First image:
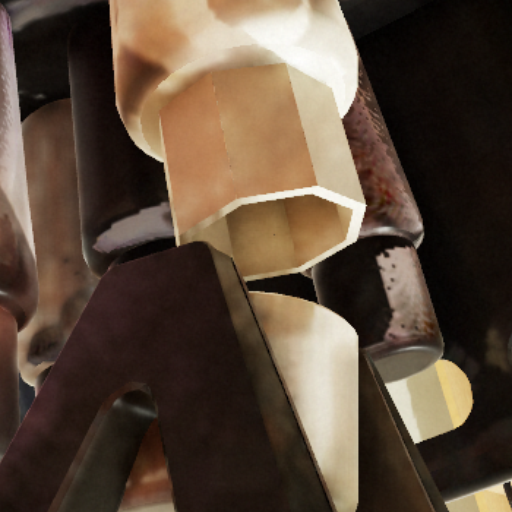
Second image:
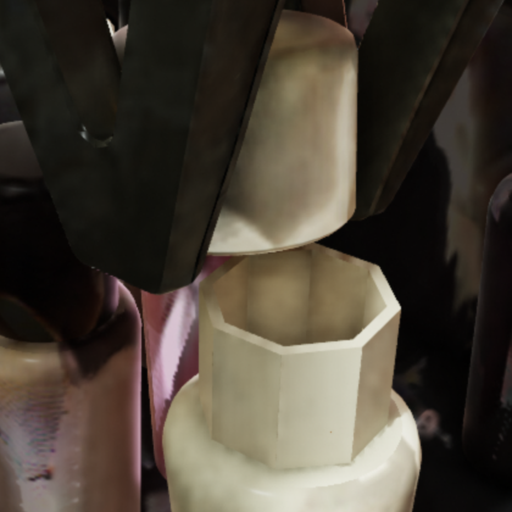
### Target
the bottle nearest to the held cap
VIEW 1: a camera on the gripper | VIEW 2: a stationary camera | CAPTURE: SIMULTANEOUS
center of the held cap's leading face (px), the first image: (236, 335)
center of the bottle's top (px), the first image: (272, 238)
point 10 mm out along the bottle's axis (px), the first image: (291, 321)
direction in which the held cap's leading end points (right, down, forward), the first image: [-0.01, -0.79, 0.62]
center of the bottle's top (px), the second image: (298, 295)
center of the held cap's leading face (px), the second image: (231, 215)
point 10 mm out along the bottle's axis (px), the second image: (303, 217)
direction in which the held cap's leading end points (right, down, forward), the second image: [0.02, 0.91, 0.41]
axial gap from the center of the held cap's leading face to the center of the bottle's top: 8 mm
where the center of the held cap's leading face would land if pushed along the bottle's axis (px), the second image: (230, 274)
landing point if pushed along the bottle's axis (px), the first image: (225, 271)

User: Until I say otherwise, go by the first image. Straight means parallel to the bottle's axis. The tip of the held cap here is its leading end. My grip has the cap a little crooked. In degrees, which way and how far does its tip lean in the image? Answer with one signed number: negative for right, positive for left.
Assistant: -12°

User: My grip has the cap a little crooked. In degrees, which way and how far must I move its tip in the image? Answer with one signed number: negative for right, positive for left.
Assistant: 12°

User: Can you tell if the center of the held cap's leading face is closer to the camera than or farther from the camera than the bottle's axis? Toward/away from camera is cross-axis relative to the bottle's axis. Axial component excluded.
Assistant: farther

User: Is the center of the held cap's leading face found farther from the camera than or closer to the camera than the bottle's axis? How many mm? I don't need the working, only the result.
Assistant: farther, 6 mm

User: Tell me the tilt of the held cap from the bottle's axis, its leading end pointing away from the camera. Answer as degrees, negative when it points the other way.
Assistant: 3

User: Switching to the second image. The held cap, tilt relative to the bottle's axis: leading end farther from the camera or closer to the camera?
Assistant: closer
